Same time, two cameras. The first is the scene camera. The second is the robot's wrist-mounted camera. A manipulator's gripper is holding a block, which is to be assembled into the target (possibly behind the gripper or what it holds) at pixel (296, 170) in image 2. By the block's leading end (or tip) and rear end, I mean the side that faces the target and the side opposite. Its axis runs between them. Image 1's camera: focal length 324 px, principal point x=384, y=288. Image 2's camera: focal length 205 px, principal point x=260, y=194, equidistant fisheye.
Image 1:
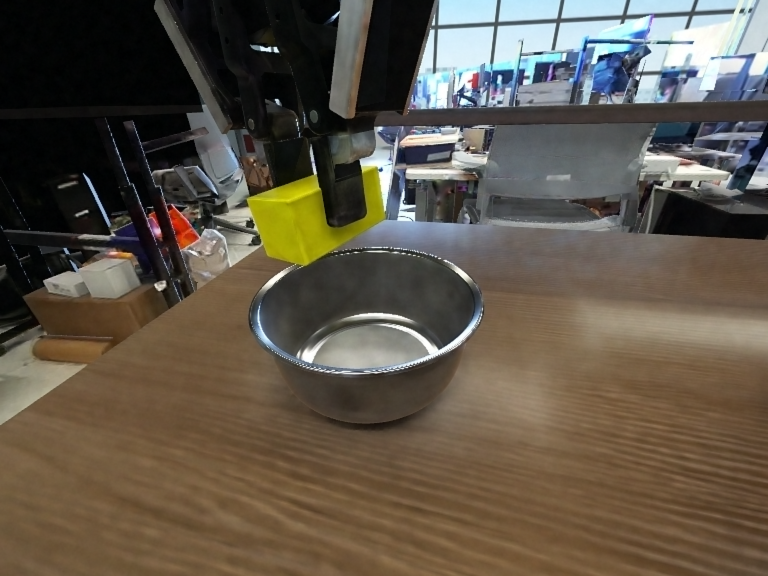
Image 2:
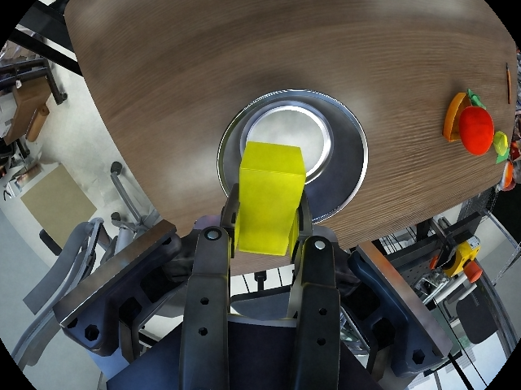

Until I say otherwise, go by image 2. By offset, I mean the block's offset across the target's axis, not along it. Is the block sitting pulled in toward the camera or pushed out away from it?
Pulled in toward the camera, 7 mm.
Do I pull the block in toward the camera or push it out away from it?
Push it out away from the camera, 7 mm.
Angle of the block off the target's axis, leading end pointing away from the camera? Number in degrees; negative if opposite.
-2.1
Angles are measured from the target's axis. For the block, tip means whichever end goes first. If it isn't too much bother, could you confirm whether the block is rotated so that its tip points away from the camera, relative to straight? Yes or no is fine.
No
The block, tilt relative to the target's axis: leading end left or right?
Right
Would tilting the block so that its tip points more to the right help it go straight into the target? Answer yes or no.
no
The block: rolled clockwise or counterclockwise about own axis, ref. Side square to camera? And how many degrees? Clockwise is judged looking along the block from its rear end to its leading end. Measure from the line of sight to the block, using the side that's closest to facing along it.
Clockwise, 2.8°
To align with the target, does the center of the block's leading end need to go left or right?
Right
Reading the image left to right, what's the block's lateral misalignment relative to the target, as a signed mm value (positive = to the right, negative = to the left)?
-21 mm
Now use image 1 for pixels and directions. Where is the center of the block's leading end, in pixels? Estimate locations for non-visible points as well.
x=330, y=237
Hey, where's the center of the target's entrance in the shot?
x=366, y=291
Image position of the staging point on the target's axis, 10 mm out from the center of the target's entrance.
x=365, y=274
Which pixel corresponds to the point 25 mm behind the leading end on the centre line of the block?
x=319, y=189
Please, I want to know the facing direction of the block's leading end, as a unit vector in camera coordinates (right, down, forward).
[0.14, 0.86, 0.50]
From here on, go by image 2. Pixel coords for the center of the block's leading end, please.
x=268, y=187
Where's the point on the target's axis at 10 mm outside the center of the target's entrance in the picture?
x=299, y=176
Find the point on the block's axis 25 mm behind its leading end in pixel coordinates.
x=266, y=214
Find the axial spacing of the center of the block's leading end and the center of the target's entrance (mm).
25 mm
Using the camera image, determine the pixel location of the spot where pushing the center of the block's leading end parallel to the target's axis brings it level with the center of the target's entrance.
x=266, y=168
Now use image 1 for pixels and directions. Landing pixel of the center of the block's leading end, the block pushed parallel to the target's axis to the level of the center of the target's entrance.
x=335, y=280
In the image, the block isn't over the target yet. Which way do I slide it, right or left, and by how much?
Right, 16 mm
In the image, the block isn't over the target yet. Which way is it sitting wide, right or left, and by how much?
Left, 16 mm
